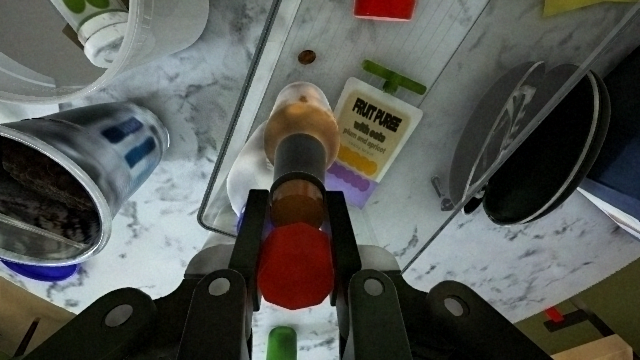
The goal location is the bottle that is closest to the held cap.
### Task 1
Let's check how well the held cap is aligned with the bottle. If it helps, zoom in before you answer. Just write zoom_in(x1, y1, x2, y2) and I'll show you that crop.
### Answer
zoom_in(200, 170, 370, 340)
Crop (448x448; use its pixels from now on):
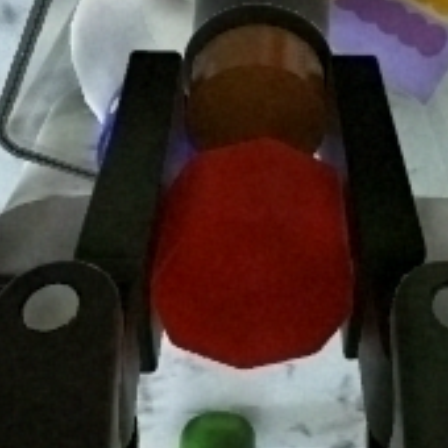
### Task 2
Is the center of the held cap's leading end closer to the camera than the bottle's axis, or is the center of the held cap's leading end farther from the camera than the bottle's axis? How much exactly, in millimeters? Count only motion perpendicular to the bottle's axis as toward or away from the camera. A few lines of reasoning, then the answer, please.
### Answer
Leading end at (256, 215), bottle at (256, 124)
Gap along the axis ≈ 12.9 mm
Pushed straight on, it lands at (257, 150)
Its miss has a component of 26.7 px farther from the camera
Scale that way ≈ 5.53 px/mm
Offset = 26.7 / 5.53 = 4.8 mm
Answer: 4.8 mm farther
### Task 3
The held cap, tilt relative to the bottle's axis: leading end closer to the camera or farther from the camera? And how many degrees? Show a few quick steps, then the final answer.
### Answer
Leading end at (256, 215)
10 mm back along its center line: (256, 274)
If it were straight, that would be at (255, 278)
The difference has a component of 4.0 px closer to the camera
At about 6.0 px/mm, that's 4.0 / 6.0 = 0.7 mm
Its tail end leans asin(0.7 / 10) = 4° that way, so its leading end points farther from the camera
Answer: 4 degrees farther
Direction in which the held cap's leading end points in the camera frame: [-0.07, -0.43, 0.90]
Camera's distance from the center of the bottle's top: 9.8 cm
